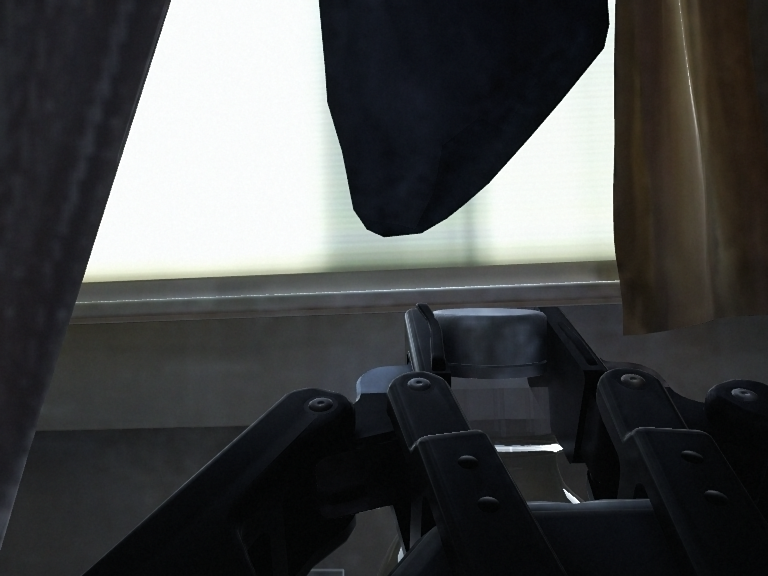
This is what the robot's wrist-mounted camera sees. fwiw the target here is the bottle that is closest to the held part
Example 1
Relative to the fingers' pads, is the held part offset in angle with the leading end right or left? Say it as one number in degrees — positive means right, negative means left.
-0.2
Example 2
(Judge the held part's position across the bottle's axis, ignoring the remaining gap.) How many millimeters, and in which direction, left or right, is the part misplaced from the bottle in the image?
2.4 mm, left
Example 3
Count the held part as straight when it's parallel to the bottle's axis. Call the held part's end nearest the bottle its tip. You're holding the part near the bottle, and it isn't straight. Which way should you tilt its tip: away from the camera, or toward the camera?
toward
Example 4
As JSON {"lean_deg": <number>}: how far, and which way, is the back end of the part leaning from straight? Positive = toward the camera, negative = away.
{"lean_deg": 10.5}
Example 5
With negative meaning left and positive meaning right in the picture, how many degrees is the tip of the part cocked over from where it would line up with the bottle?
-2.4°
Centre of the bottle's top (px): (497, 388)
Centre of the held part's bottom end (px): (486, 369)
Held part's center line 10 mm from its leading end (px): (486, 328)
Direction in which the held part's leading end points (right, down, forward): [0.01, 1.00, 0.03]
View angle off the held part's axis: 81.3°
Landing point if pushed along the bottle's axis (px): (487, 388)
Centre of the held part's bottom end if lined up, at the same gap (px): (497, 368)
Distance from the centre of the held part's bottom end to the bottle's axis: 4.8 mm
